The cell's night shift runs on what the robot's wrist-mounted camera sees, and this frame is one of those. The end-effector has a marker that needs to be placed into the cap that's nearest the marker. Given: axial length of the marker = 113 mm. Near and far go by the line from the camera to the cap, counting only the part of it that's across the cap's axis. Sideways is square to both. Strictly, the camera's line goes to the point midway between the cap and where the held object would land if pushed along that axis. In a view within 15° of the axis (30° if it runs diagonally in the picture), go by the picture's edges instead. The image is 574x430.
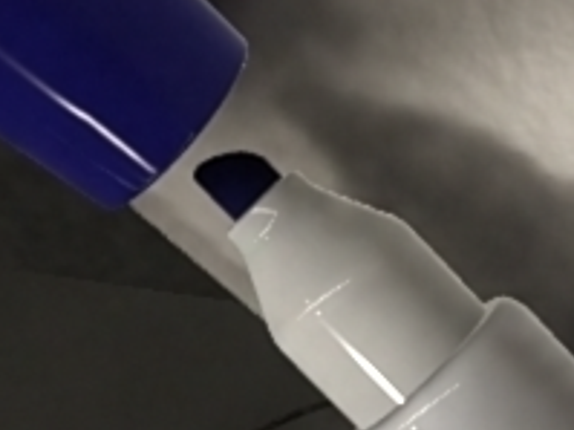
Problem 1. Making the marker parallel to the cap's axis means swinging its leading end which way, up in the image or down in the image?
down

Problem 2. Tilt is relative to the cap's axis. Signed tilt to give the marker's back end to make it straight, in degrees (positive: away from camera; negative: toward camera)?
+16.7°

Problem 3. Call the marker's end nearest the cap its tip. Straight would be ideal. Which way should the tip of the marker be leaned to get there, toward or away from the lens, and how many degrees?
Toward the lens, 16.7°

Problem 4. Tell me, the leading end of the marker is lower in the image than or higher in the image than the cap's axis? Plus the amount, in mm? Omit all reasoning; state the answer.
lower, 0.6 mm

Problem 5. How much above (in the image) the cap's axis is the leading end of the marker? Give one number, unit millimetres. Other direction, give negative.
-0.6
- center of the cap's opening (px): (175, 124)
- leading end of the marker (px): (204, 159)
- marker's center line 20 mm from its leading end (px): (401, 360)
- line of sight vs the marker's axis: 87.0°
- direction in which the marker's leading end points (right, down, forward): [-0.68, -0.71, -0.21]
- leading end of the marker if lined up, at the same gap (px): (210, 153)
